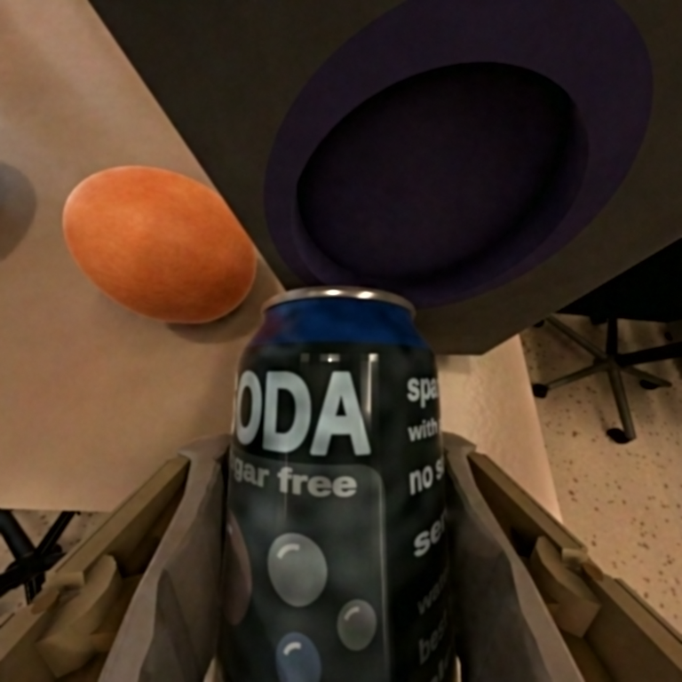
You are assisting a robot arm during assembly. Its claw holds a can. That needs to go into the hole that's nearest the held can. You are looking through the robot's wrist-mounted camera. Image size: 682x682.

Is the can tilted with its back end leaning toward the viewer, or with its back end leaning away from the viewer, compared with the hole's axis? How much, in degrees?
10 degrees away
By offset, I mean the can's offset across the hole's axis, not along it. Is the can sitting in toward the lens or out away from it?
out
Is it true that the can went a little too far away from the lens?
Yes
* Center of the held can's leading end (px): [338, 314]
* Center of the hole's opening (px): [412, 245]
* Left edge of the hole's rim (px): [296, 248]
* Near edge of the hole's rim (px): [461, 63]
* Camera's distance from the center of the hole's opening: 6.2 cm
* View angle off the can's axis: 74 degrees
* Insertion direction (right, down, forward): [0.06, -0.94, 0.33]
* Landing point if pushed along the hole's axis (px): [339, 301]
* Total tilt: 10 degrees
